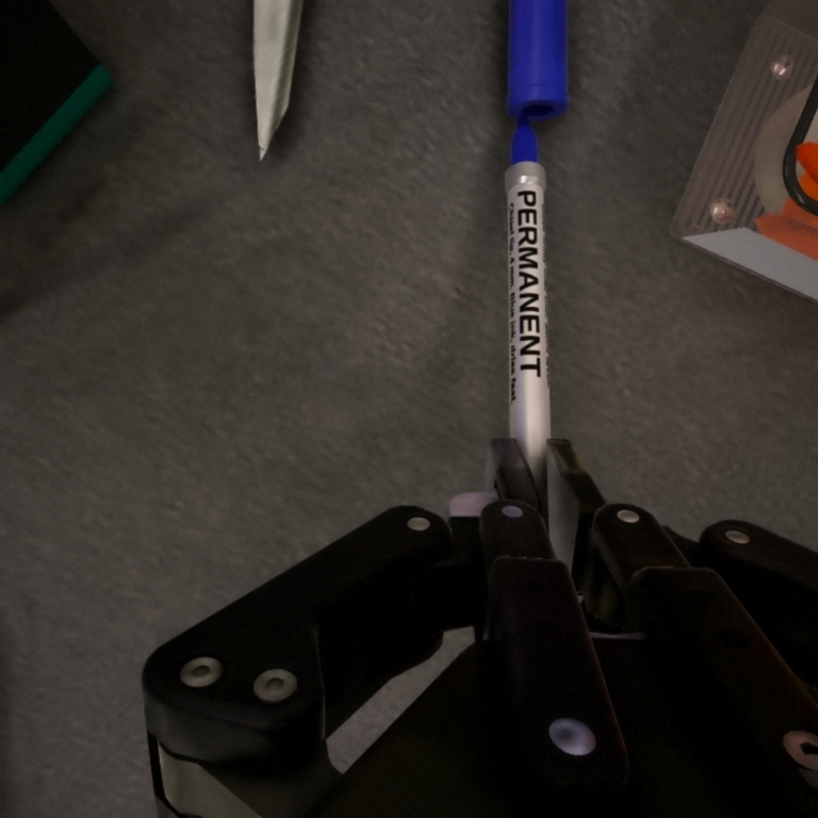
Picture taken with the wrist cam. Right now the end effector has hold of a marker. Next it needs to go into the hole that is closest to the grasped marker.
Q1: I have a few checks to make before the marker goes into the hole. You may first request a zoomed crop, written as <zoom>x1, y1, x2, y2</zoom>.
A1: <zoom>450, 40, 600, 190</zoom>
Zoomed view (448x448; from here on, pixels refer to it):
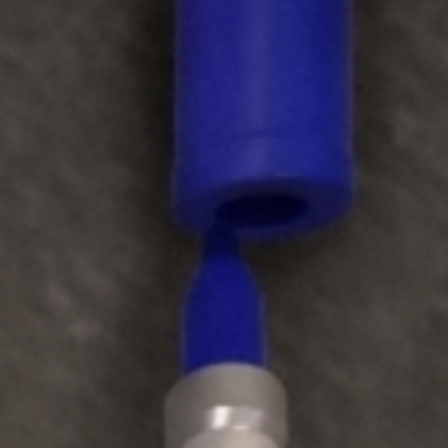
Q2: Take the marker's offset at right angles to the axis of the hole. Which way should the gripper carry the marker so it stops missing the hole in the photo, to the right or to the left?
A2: It should carry it to the right.
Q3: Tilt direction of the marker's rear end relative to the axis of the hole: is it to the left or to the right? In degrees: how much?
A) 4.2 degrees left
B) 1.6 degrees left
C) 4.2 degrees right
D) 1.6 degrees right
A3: D
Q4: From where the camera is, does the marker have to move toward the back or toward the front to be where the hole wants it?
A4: back
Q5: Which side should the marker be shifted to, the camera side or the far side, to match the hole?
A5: The far side, 4.0 mm.
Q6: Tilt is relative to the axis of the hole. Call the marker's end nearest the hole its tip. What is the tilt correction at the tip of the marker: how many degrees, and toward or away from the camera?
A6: 24.1° toward the camera
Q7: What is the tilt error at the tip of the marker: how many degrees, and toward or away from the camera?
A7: 24.1° away from the camera
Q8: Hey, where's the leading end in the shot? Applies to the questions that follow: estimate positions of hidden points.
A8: (220, 221)
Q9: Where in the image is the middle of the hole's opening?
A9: (262, 211)
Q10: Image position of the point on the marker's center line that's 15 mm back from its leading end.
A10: (222, 339)
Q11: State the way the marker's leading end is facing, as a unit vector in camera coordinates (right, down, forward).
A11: [0.04, -0.95, 0.32]
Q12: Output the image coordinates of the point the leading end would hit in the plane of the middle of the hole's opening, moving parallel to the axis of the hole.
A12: (220, 200)
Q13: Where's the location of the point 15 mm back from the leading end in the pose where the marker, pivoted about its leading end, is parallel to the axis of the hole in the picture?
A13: (219, 369)
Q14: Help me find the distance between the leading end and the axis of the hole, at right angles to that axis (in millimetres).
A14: 5.9
